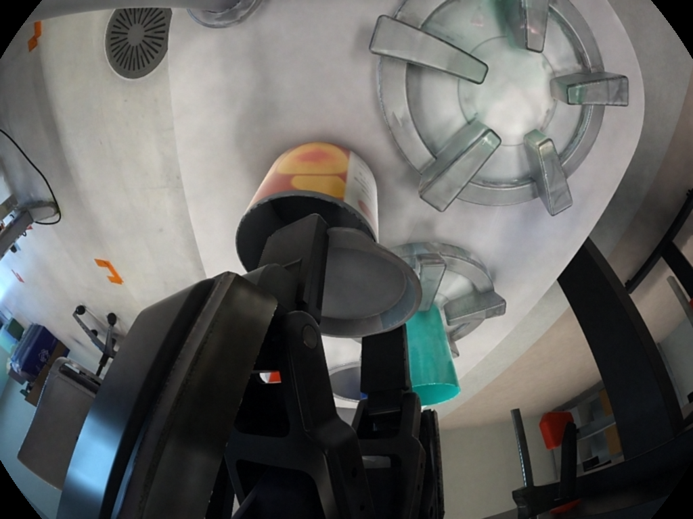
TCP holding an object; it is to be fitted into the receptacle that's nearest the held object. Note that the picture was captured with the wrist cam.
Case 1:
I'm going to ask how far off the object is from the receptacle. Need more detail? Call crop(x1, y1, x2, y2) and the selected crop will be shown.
crop(130, 120, 470, 460)
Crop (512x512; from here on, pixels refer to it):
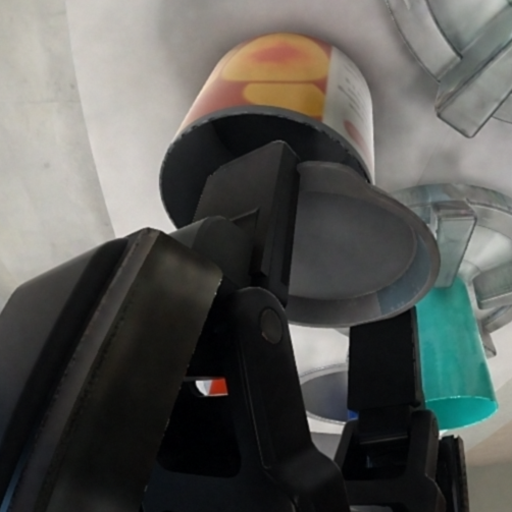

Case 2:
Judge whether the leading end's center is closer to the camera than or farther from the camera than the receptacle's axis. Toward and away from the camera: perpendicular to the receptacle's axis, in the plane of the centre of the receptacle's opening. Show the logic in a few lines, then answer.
Leading end at (318, 245), receptacle at (263, 207)
Gap along the axis ≈ 6.4 mm
Pushed straight in, it lands at (320, 229)
Its miss has a component of 12.8 px farther from the camera
Scale that way ≈ 2.47 px/mm
Offset = 12.8 / 2.47 = 5.2 mm
=> farther

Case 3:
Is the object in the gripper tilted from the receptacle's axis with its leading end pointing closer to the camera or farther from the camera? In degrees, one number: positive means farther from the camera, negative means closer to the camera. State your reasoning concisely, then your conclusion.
If it were straight, the object would be seen about 48° from end-on
It's seen about 52° from end-on
Its rear end leans 52 - 48 = 4° farther from the camera, so its leading end points closer to the camera
=> -4

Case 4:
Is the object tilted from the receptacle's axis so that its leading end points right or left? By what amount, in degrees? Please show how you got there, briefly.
Leading end at (318, 245)
10 mm back along its center line: (315, 275)
If it were straight, that would be at (316, 273)
The difference has a component of 0.1 px left
At about 3.76 px/mm, that's 0.1 / 3.76 = 0.0 mm
Its rear end leans asin(0.0 / 10) = 0° that way
=> 0°
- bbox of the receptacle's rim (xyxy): [162, 115, 371, 273]
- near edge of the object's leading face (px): (337, 171)
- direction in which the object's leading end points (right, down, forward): [0.06, -0.73, 0.68]
